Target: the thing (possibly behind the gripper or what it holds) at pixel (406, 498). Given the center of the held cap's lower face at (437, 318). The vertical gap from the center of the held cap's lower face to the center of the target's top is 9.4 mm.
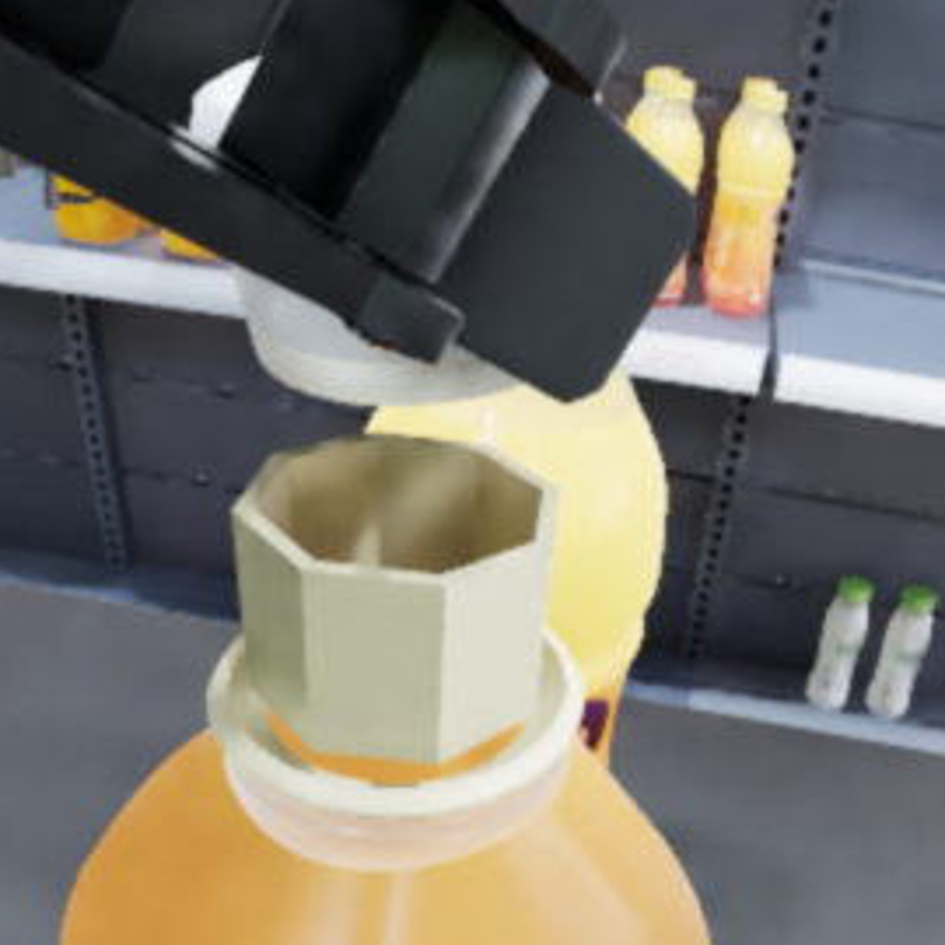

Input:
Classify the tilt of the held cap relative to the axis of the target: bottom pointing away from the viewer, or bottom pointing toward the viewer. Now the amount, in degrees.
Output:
7 degrees away

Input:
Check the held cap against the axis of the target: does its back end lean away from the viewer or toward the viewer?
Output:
Toward

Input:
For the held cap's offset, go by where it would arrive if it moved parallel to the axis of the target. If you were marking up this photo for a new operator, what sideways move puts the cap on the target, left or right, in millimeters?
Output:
Left, 2 mm

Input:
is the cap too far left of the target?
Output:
no

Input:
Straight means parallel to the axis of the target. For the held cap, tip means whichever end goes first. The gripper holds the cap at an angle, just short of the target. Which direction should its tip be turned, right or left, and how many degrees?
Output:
Left, 11 degrees

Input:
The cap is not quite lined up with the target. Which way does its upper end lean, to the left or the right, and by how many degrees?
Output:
To the left, 11°

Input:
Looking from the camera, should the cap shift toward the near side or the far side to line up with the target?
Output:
Near side

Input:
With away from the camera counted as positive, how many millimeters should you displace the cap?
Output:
-18 mm
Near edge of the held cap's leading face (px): (441, 407)
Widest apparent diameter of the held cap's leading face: 358 px
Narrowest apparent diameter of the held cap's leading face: 156 px
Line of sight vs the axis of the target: 62 degrees
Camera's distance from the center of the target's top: 8.5 cm
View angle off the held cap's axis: 65 degrees
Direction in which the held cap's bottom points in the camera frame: [0.03, 0.75, 0.66]
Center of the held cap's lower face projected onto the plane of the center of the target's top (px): (434, 413)
